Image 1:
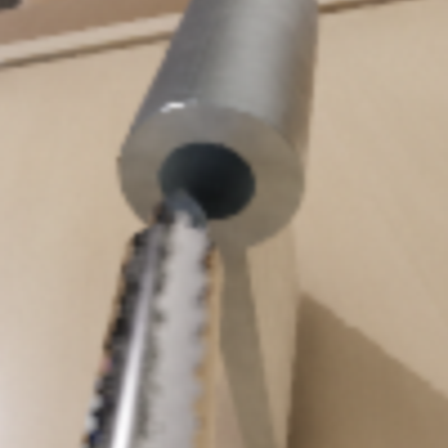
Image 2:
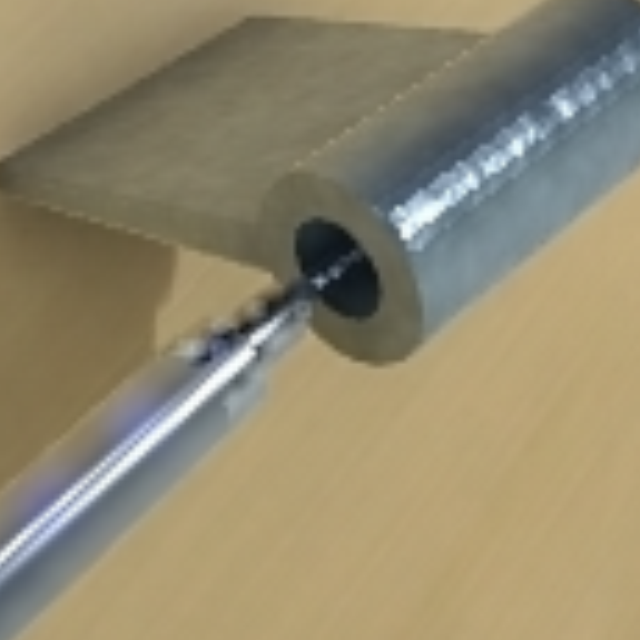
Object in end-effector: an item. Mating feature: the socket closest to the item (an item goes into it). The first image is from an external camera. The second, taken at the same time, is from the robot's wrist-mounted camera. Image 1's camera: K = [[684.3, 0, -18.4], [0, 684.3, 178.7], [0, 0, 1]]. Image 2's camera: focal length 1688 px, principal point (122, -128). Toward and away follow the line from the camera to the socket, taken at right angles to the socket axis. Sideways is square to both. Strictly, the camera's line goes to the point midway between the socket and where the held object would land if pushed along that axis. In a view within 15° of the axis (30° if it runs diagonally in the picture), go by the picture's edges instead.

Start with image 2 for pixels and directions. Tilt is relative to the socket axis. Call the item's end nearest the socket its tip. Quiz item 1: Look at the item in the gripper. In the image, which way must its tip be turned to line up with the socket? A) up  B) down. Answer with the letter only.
B
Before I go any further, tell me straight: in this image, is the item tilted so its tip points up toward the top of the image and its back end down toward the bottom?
Yes
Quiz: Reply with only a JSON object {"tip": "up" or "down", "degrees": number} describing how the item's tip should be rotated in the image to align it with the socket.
{"tip": "down", "degrees": 5}
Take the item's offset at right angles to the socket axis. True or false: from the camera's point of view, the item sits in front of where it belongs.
True
